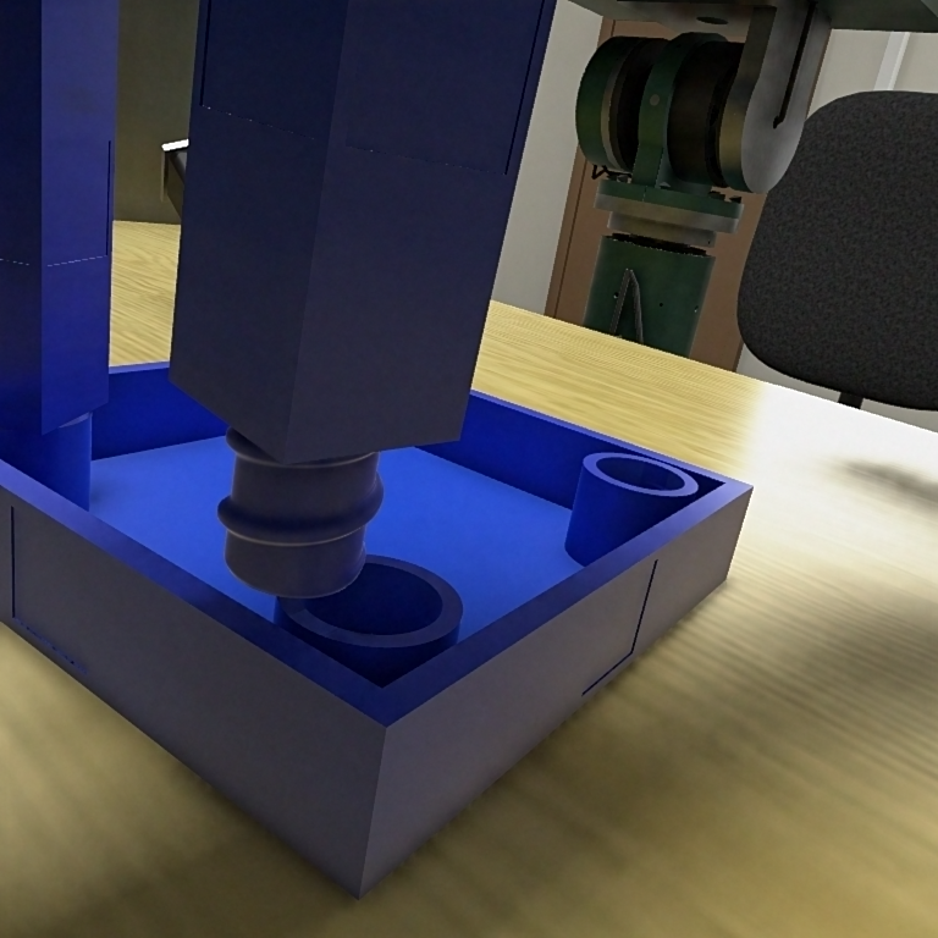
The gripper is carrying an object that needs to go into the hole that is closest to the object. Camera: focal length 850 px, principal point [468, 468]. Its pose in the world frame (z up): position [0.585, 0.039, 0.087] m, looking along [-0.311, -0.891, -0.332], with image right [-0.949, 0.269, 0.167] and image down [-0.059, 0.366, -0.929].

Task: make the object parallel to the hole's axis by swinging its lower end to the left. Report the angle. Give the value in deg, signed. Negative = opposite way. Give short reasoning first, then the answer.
Lower end at [293, 564]
50 mm back along its center line: [344, 232]
If it were straight, that would be at [330, 227]
The difference has a component of 15.2 px to the right
At about 7.75 px/mm, that's 15.2 / 7.75 = 2.0 mm
Its tail end leans asin(2.0 / 50) = 2° that way, so its lower end points to the left
Final answer: -2
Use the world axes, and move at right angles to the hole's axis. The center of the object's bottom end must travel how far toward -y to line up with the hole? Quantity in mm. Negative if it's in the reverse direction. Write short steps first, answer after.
Move to the right ≈ 12.9 mm, along [-0.98, 0.19, 0.00]
Move away from the viewer ≈ 10.4 mm, along [-0.19, -0.98, 0.00]
y: 12.9 × 0.19 + 10.4 × -0.98 = -7.7 mm
Final answer: 7.7
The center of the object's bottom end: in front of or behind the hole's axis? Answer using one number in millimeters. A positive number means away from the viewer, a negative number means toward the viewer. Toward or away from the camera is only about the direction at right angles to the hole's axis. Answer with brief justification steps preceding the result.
Lower end at [293, 564], hole at [371, 596]
Gap along the axis ≈ 9.7 mm
Pushed straight in, it lands at [286, 620]
Its miss has a component of 32.5 px toward the viewer
Scale that way ≈ 3.11 px/mm
Offset = 32.5 / 3.11 = 10.5 mm
Final answer: -10.5
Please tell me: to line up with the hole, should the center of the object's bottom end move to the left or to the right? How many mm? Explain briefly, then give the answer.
Lower end at [293, 564], hole at [371, 596]
Gap along the axis ≈ 9.7 mm
Pushed straight in, it lands at [286, 620]
Its miss has a component of 80.5 px to the left
Scale that way ≈ 6.22 px/mm
Offset = 80.5 / 6.22 = 12.9 mm
Final answer: Right, 12.9 mm
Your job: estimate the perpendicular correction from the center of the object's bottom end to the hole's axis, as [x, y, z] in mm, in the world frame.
[-14.7, -7.8, 0.0]
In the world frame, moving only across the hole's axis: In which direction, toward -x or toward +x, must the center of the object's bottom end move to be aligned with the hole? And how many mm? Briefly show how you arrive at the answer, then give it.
Move to the right ≈ 12.9 mm, along [-0.98, 0.19, 0.00]
Move away from the viewer ≈ 10.4 mm, along [-0.19, -0.98, 0.00]
x: 12.9 × -0.98 + 10.4 × -0.19 = -14.6 mm
Final answer: -x, 14.6 mm
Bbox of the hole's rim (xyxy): [297, 562, 442, 635]
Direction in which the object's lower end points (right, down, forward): [-0.21, 0.91, 0.37]
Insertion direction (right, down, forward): [-0.17, 0.93, 0.33]
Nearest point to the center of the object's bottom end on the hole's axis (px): [378, 544]
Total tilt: 3°
